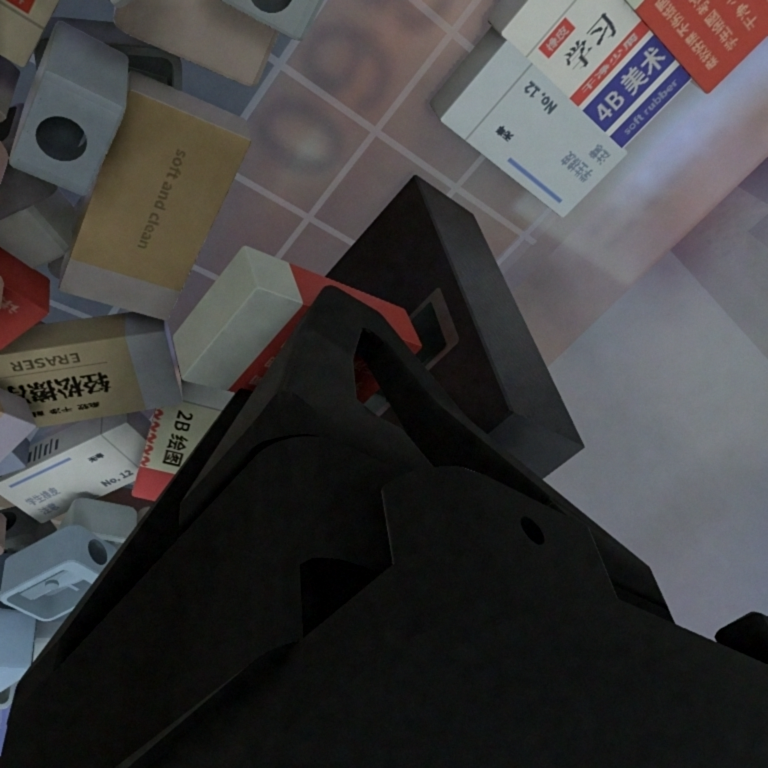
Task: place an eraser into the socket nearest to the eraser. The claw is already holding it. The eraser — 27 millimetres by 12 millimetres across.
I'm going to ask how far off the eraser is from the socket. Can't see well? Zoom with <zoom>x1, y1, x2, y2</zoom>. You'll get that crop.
<zoom>160, 130, 590, 560</zoom>
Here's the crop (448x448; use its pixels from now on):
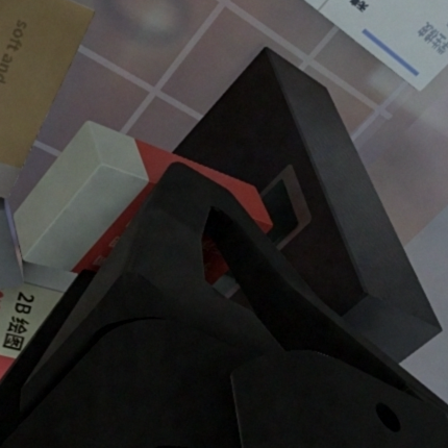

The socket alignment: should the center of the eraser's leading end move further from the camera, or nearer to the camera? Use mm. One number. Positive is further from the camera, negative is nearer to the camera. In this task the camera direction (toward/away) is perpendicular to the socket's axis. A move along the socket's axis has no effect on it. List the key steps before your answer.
Leading end at (225, 245), socket at (244, 244)
Gap along the axis ≈ 3.6 mm
Pushed straight in, it lands at (237, 251)
Its miss has a component of 3.7 px further from the camera
Scale that way ≈ 2.55 px/mm
Offset = 3.7 / 2.55 = 1.5 mm
So: -1.5

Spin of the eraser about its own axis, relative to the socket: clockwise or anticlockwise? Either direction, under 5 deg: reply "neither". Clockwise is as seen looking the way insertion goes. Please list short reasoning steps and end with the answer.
Across its leading end, its midline runs from (188, 282) to (265, 205)
Matched to the socket, that would run from (188, 282) to (265, 205)
So it's rolled about 0°
So: neither

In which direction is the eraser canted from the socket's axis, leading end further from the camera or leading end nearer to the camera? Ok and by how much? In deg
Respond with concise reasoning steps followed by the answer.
If it were straight, the eraser would be seen about 57° from end-on
It's seen about 48° from end-on
Its tail end leans 57 - 48 = 9° nearer to the camera, so its leading end points further from the camera
So: further, 9 deg

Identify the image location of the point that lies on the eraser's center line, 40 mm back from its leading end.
(71, 197)

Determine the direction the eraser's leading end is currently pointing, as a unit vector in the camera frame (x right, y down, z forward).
[0.71, 0.21, 0.68]

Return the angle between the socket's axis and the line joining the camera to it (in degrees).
55 deg

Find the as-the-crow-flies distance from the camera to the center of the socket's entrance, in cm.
17.3 cm

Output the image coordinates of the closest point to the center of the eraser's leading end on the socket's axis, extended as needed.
(232, 239)

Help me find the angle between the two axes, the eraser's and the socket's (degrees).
11 deg
